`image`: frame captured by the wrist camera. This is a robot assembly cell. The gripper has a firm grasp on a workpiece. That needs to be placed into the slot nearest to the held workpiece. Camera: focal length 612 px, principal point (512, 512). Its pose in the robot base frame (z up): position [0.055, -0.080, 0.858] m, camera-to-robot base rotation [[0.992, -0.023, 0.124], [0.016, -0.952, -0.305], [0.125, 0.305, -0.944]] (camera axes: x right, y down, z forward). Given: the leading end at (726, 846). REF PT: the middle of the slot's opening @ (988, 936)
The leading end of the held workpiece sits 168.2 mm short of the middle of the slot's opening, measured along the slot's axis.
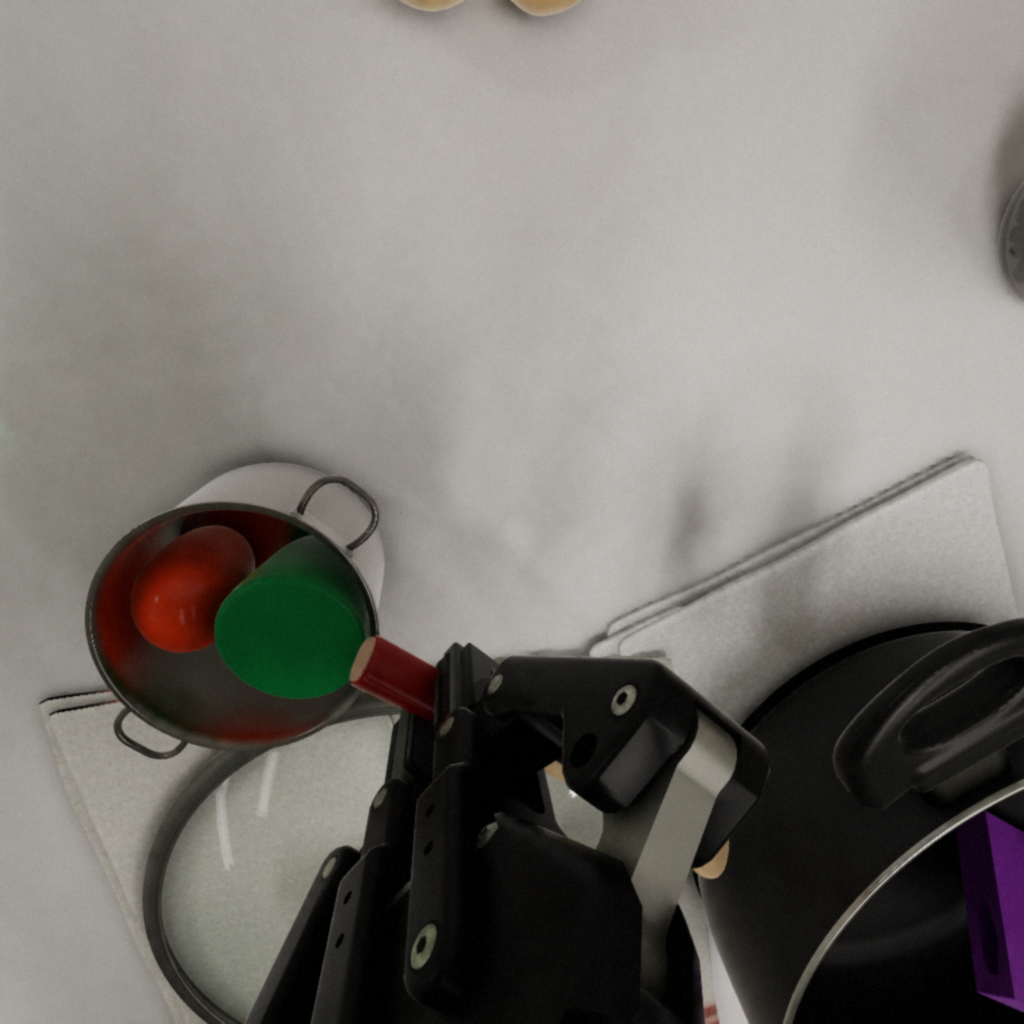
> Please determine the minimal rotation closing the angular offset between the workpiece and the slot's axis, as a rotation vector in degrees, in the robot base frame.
[-5, -9, 8]
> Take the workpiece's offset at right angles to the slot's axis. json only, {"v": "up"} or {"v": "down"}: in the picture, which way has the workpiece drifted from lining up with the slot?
{"v": "down"}
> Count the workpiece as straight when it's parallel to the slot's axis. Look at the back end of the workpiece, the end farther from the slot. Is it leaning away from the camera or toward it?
Toward it
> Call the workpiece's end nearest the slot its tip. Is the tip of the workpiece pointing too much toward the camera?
No
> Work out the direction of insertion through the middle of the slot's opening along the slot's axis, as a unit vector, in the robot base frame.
[0.85, -0.53, 0.00]
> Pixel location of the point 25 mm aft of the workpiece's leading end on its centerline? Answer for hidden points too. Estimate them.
(690, 827)
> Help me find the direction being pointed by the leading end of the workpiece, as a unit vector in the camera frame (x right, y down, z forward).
[0.71, 0.53, 0.45]
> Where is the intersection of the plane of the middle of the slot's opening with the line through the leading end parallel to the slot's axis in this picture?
(983, 962)
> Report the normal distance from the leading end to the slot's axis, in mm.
11.8
